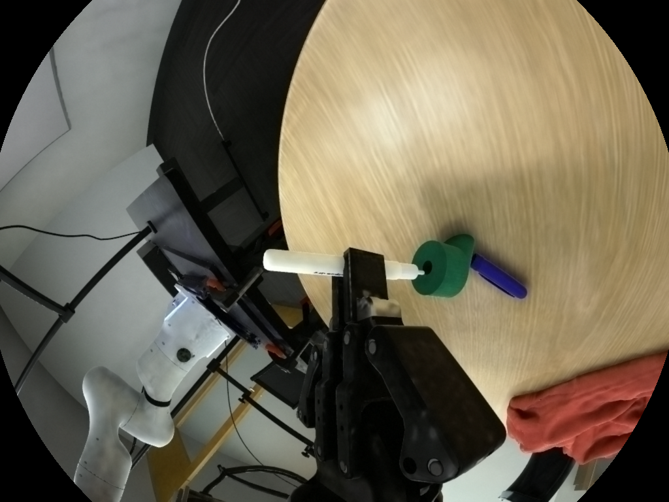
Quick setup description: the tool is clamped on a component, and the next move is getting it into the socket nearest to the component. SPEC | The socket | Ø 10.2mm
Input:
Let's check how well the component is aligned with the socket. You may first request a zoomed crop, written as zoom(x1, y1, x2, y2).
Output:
zoom(370, 230, 470, 330)
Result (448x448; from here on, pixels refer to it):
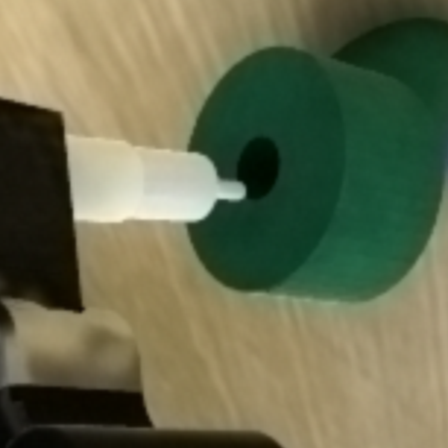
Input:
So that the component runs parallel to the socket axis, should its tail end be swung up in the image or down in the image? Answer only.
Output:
up
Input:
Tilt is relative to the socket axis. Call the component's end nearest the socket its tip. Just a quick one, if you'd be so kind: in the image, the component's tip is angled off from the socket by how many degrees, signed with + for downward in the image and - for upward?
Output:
-4.4°
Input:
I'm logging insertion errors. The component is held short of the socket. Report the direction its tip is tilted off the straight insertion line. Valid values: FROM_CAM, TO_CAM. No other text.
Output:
FROM_CAM
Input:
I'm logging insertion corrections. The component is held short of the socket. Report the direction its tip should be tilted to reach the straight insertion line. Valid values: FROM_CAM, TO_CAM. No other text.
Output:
TO_CAM
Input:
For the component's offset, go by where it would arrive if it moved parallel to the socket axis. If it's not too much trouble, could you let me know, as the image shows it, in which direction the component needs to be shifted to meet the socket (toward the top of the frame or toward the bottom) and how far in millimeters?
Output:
Toward the top of the frame, 4 mm
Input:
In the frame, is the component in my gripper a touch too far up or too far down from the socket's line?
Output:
down
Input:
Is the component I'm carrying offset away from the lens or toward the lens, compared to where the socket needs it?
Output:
It's offset toward the lens.
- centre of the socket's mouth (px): (257, 168)
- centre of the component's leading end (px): (243, 191)
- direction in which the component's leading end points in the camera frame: [0.90, 0.10, 0.43]
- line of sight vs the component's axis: 43.0°
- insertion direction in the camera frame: [0.93, 0.19, 0.32]
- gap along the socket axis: 7 mm
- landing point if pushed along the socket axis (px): (277, 197)
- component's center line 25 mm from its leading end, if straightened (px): (108, 165)
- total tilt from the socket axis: 7.9°
